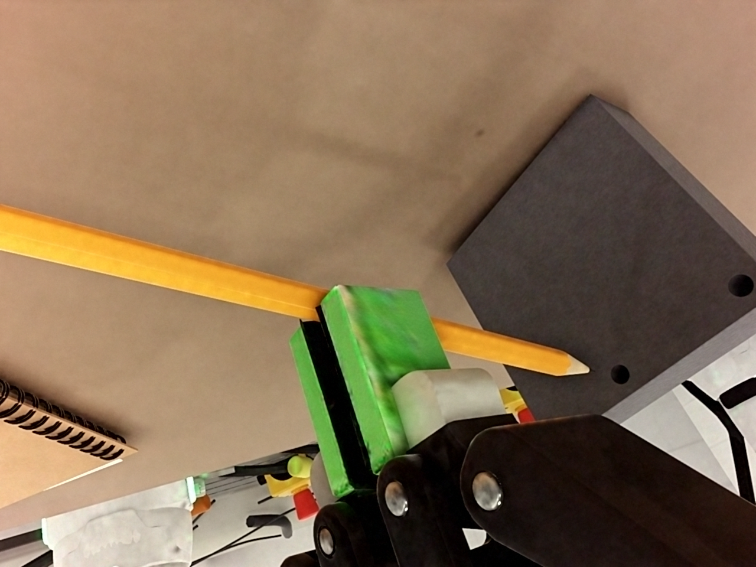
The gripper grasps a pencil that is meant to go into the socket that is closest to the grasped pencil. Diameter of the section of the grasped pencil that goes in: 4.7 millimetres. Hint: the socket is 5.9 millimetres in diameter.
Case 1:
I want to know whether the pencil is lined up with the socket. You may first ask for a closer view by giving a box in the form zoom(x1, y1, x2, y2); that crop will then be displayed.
zoom(520, 290, 680, 450)
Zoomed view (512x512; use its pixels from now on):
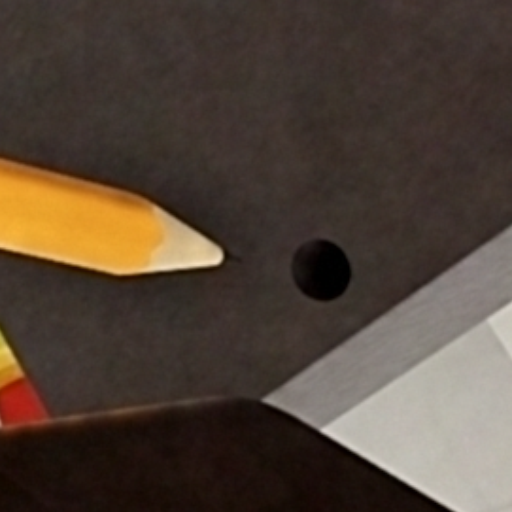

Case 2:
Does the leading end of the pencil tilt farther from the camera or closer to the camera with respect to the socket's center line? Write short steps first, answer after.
Leading end at (242, 261)
30 mm back along its center line: (18, 207)
If it were straight, that would be at (45, 273)
The difference has a component of 25.0 px farther from the camera
At about 9.6 px/mm, that's 25.0 / 9.6 = 2.6 mm
Its rear end leans asin(2.6 / 30) = 5° that way, so its leading end points closer to the camera
Answer: closer

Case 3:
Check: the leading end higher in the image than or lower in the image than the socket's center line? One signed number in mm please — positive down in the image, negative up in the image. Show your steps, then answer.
Leading end at (242, 261), socket at (320, 270)
Gap along the axis ≈ 7.3 mm
Pushed straight in, it lands at (283, 259)
Its miss has a component of 13.0 px up in the image
Scale that way ≈ 10.56 px/mm
Offset = 13.0 / 10.56 = 1.2 mm
Answer: -1.2

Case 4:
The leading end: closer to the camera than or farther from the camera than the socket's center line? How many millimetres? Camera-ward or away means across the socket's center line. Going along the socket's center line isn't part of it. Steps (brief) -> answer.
Leading end at (242, 261), socket at (320, 270)
Gap along the axis ≈ 7.3 mm
Pushed straight in, it lands at (283, 259)
Its miss has a component of 35.5 px farther from the camera
Scale that way ≈ 9.73 px/mm
Offset = 35.5 / 9.73 = 3.6 mm
Answer: farther, 3.6 mm

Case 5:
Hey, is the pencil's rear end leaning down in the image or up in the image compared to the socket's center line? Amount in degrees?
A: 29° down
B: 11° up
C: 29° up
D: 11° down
B
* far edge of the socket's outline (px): (291, 271)
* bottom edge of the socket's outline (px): (324, 301)
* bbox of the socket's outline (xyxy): [291, 239, 350, 301]
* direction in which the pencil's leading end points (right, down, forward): [0.84, 0.24, 0.49]
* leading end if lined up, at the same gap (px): (279, 272)
